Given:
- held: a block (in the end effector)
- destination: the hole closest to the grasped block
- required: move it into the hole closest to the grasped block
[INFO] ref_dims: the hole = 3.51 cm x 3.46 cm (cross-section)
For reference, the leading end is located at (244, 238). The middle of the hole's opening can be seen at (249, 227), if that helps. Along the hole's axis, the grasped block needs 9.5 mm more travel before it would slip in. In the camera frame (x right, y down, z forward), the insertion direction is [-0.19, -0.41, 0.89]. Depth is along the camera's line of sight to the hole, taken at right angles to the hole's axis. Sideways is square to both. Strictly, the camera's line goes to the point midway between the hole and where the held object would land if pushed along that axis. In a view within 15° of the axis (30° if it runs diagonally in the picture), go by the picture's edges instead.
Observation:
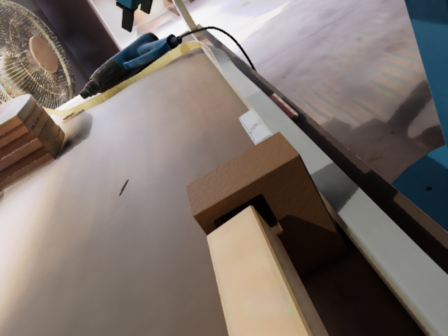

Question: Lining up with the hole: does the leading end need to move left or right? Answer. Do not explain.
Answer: right
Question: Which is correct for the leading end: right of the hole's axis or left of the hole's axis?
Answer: left
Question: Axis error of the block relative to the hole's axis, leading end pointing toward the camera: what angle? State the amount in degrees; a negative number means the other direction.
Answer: -2
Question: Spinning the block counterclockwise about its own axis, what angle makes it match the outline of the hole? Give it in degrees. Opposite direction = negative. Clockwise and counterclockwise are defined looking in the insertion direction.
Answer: -7
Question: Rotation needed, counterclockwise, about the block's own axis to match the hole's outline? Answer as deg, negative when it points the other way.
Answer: -7
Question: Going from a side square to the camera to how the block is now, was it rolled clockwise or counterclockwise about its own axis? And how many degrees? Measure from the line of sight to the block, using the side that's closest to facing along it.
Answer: counterclockwise, 17 degrees
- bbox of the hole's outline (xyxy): [212, 193, 284, 259]
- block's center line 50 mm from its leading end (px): (264, 292)
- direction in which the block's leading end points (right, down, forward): [-0.16, -0.40, 0.90]
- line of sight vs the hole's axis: 36 degrees
